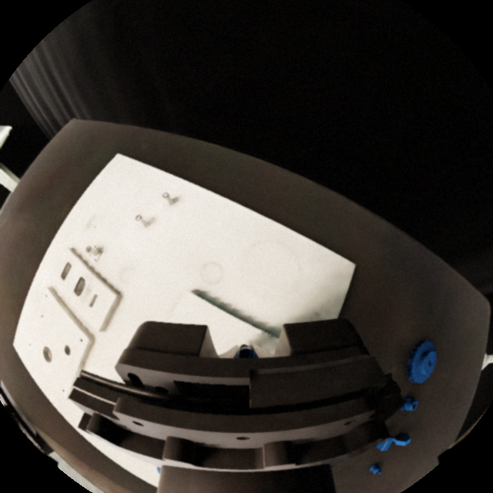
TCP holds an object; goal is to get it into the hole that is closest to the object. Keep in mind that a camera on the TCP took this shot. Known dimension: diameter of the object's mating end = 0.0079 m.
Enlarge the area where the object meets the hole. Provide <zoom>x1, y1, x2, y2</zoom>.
<zoom>190, 310, 290, 410</zoom>
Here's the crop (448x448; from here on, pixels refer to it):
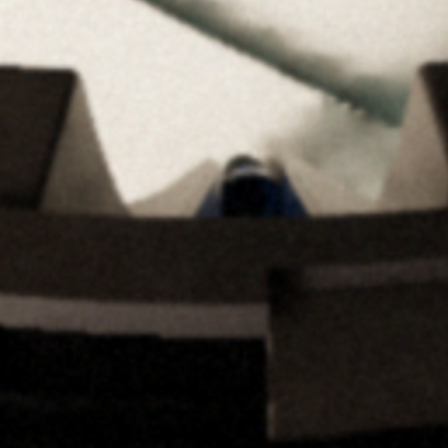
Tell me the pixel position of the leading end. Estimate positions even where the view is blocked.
(247, 182)
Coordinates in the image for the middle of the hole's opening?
(244, 175)
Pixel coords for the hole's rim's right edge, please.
(266, 175)
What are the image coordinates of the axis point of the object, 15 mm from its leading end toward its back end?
(249, 194)
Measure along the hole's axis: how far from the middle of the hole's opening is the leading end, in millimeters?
Can't tell exactly from nearly end-on: roughly 0 to 8 mm. A look from the side would settle it.
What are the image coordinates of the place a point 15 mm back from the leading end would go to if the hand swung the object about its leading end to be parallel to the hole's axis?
(250, 195)
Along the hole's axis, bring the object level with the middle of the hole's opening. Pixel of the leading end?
(247, 182)
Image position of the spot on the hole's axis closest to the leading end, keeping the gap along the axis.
(244, 175)
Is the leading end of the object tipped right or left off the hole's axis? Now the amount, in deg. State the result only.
0 degrees
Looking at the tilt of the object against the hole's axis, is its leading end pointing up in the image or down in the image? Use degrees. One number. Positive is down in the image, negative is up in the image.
+1
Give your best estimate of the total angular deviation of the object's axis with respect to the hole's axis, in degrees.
1 degree
